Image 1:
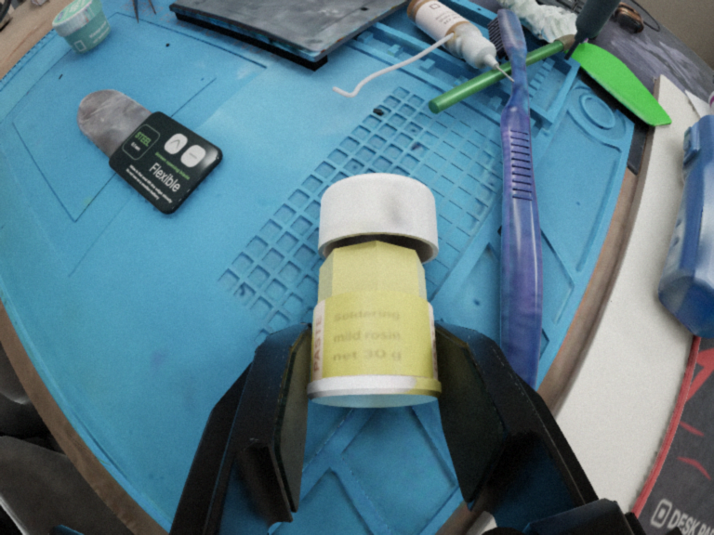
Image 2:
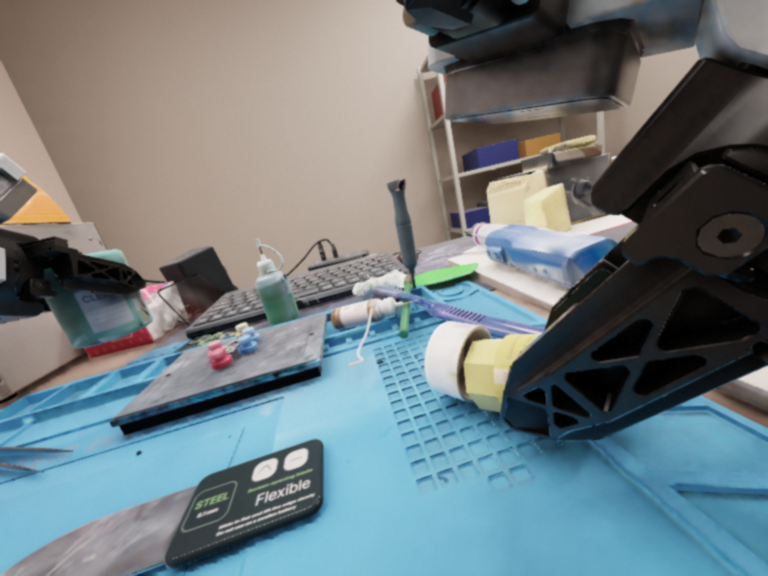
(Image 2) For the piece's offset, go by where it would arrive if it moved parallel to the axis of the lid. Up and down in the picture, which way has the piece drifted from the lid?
Down
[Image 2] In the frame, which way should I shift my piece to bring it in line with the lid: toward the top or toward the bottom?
top
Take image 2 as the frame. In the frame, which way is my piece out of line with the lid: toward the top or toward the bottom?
bottom
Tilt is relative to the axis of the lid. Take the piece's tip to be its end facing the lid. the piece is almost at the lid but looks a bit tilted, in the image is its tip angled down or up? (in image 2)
its tip is angled down.
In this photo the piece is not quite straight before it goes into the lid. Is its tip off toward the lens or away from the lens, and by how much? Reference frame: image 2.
Away from the lens, 7.1°
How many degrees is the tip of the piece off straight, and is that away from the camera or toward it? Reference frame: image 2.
7.1°, away from the camera
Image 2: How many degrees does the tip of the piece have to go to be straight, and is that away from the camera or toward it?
7.1°, toward the camera
